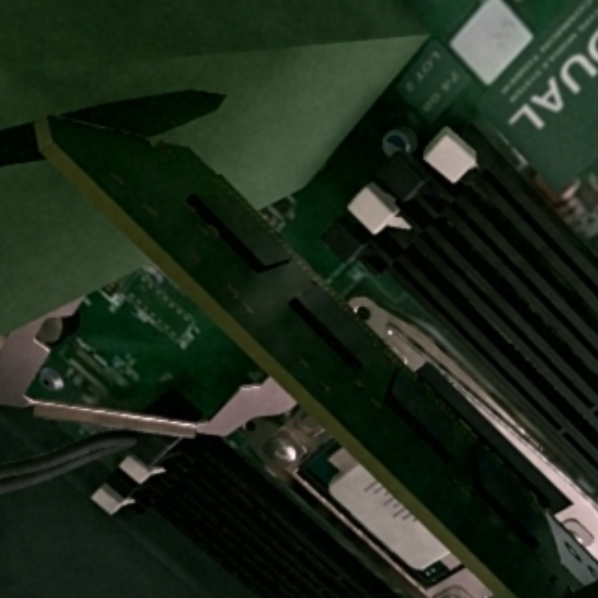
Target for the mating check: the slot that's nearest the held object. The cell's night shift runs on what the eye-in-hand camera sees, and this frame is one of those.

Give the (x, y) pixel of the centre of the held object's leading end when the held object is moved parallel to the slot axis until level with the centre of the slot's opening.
(103, 116)

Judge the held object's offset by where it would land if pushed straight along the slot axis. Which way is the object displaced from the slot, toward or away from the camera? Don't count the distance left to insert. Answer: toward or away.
toward

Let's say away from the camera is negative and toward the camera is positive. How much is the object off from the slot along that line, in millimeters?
+2.5 mm

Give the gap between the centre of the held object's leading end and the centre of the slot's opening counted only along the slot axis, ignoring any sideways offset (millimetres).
2.4 mm

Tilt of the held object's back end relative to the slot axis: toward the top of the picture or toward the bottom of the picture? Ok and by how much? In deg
down, 1°

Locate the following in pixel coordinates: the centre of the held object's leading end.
(123, 136)

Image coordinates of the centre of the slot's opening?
(113, 124)
